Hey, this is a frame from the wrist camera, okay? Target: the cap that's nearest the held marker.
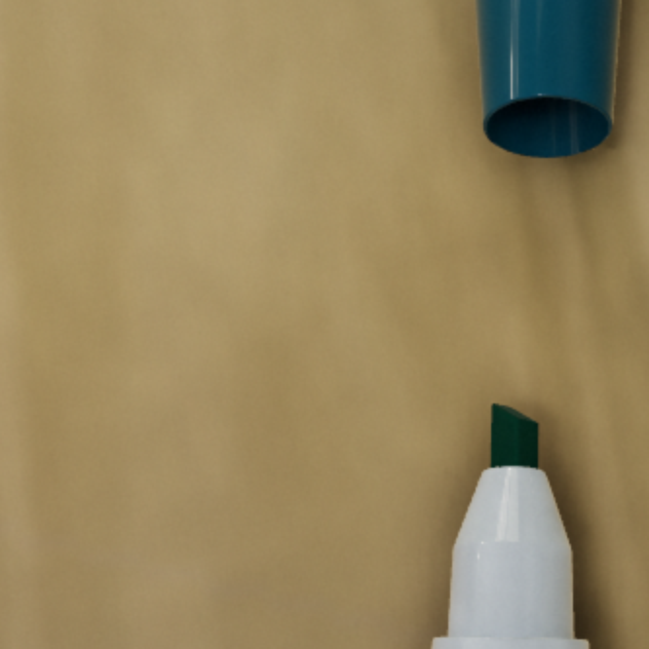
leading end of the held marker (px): (510, 402)
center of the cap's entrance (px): (547, 128)
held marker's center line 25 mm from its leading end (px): (504, 644)
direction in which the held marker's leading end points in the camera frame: [0.02, -0.98, 0.19]
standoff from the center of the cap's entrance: 29.1 mm
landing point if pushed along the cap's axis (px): (512, 143)
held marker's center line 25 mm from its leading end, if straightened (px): (508, 644)
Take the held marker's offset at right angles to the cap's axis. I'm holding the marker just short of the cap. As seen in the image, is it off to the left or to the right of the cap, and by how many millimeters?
To the left, 3.8 mm
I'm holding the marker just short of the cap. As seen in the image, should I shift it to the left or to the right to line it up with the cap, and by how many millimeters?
To the right, 3.8 mm
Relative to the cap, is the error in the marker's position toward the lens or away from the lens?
Away from the lens
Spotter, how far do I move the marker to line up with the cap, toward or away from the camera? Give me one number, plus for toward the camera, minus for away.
+3.4 mm
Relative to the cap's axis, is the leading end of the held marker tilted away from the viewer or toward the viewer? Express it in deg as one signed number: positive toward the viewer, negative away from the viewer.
-1
